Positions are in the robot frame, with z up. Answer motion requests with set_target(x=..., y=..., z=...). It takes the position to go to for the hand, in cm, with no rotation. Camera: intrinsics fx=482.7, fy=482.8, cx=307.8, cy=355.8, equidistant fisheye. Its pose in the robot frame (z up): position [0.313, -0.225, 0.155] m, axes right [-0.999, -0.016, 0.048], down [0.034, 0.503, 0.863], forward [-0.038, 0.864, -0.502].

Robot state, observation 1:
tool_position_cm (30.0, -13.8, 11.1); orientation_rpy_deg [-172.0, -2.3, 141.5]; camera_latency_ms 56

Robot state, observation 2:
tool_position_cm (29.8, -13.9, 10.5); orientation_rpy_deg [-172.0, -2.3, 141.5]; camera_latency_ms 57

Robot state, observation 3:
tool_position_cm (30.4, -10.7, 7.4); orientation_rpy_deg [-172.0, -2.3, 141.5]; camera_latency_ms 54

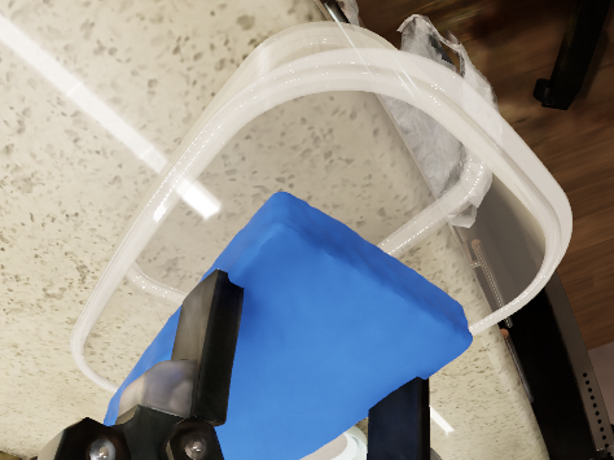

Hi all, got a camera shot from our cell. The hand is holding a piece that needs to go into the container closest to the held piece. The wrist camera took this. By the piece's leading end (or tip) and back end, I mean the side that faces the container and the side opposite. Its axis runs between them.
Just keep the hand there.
set_target(x=30.4, y=-10.7, z=7.4)
